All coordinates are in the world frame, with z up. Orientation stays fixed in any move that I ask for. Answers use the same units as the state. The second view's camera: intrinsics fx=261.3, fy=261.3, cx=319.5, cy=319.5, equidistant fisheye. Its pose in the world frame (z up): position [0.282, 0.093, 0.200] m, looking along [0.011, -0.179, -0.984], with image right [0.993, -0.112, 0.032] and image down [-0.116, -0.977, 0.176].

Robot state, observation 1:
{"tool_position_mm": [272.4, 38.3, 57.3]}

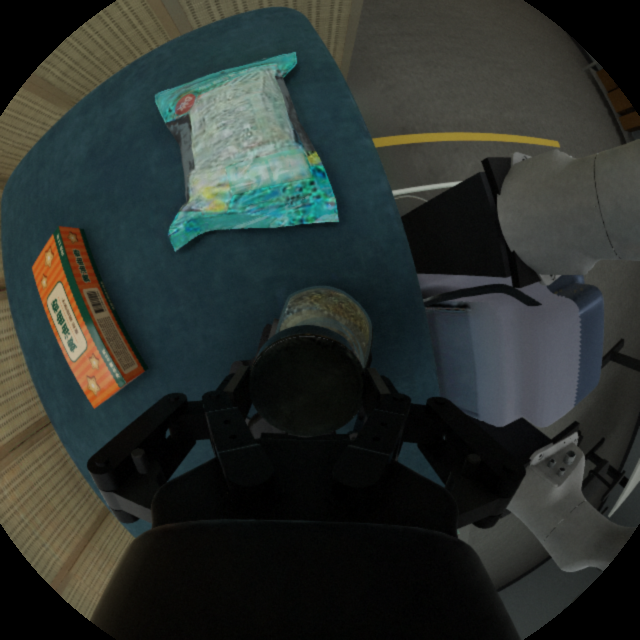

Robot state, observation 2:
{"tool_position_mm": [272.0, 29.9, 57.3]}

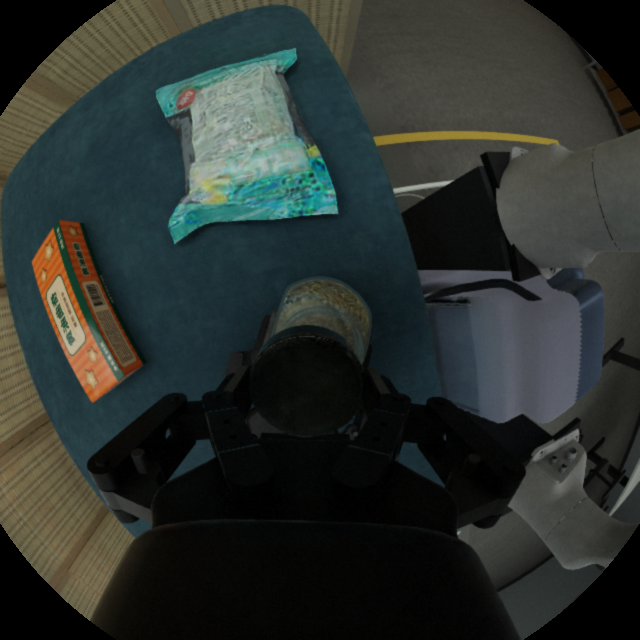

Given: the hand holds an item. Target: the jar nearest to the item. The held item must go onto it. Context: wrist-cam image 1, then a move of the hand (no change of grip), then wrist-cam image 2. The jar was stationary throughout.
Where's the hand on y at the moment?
29.9 mm
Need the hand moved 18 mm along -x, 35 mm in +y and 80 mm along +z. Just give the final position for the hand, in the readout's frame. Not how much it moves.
[254.0, 64.9, 137.3]
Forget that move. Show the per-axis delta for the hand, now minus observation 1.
[-0.4, -8.4, 0.0]
